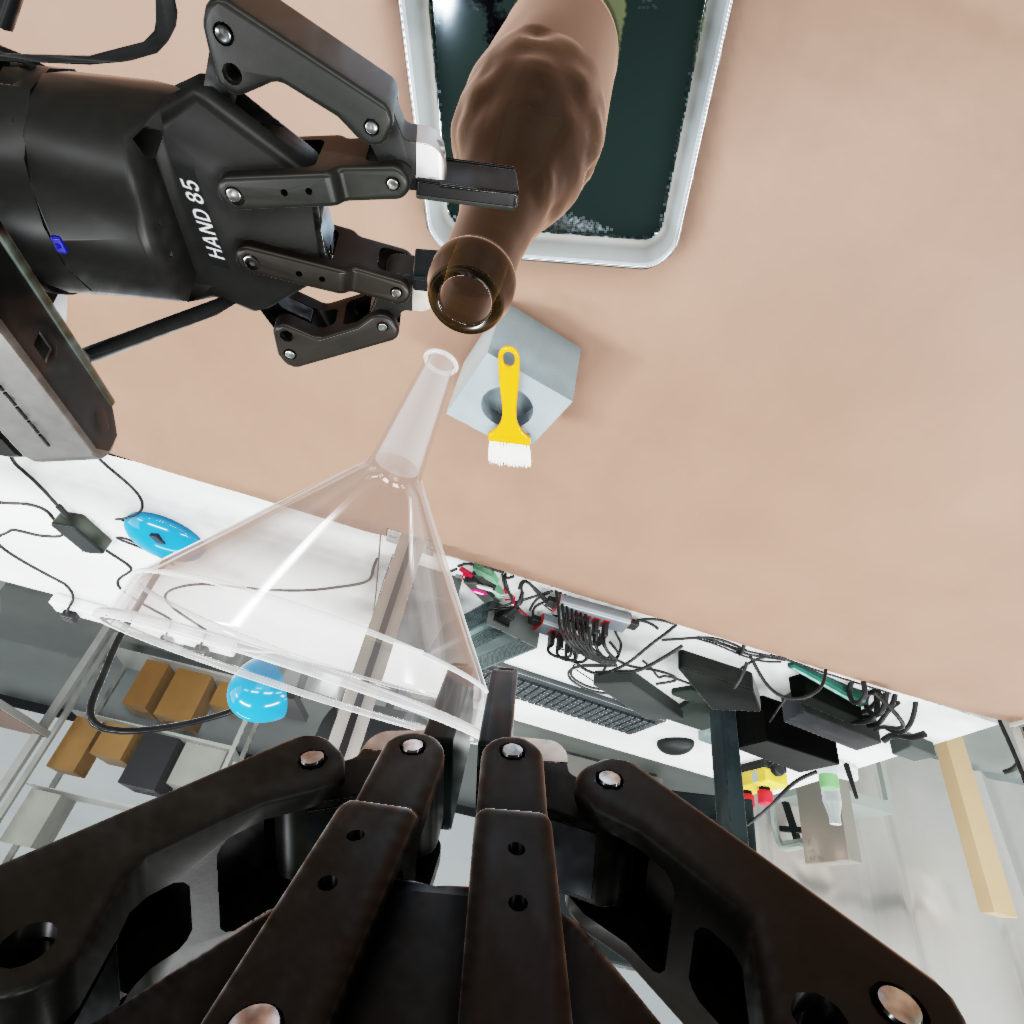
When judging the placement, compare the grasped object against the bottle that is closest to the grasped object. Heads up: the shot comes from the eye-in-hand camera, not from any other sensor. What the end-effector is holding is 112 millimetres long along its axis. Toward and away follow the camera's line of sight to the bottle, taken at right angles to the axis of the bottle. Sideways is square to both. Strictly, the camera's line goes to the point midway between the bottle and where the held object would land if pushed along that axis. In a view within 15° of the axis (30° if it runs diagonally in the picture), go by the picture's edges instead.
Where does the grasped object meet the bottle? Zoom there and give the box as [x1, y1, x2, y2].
[330, 210, 600, 480]
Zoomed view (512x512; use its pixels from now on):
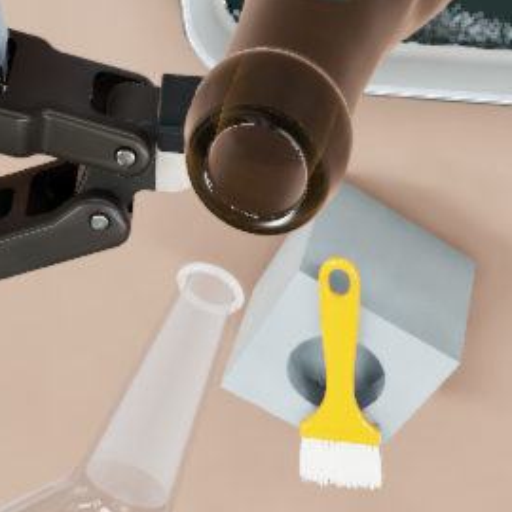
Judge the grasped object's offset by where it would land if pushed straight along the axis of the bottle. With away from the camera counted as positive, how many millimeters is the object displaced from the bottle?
3.0 mm
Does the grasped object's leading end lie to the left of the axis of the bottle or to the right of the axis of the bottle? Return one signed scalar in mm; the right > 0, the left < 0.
-0.2
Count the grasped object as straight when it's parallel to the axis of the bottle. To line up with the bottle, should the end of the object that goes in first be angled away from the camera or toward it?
away
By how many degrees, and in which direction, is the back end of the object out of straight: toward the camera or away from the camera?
13°, away from the camera
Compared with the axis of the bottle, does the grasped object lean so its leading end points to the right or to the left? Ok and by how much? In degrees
Right, 2°
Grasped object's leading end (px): [212, 285]
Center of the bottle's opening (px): [256, 174]
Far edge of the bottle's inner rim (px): [240, 214]
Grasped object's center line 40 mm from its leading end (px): [132, 469]
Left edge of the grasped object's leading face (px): [179, 270]
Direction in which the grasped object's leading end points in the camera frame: [0.27, -0.86, 0.42]
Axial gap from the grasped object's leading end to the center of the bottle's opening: 31.3 mm
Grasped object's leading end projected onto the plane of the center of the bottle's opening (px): [250, 185]
